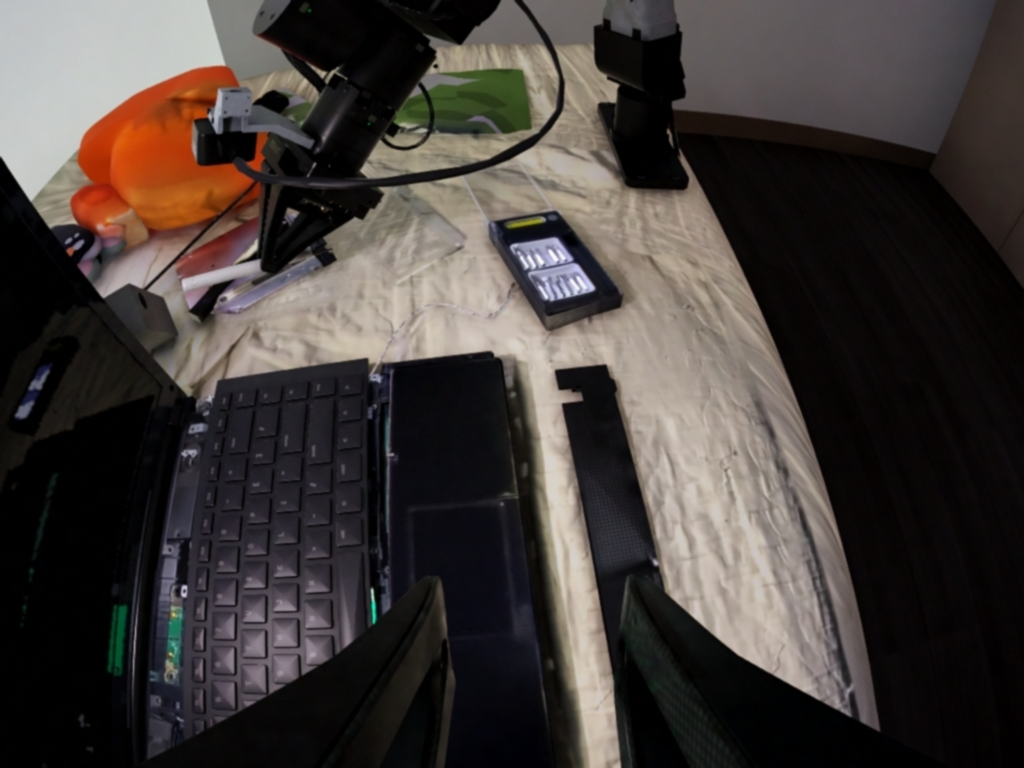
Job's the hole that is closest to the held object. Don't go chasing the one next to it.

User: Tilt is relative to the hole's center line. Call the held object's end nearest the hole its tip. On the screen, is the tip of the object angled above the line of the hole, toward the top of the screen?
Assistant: Yes
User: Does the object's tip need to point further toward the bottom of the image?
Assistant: Yes
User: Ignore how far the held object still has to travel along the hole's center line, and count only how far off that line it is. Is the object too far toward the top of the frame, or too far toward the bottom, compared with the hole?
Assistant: Too far toward the bottom
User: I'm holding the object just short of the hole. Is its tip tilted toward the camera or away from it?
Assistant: Toward the camera.
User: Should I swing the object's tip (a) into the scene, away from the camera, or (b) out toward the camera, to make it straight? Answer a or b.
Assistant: a
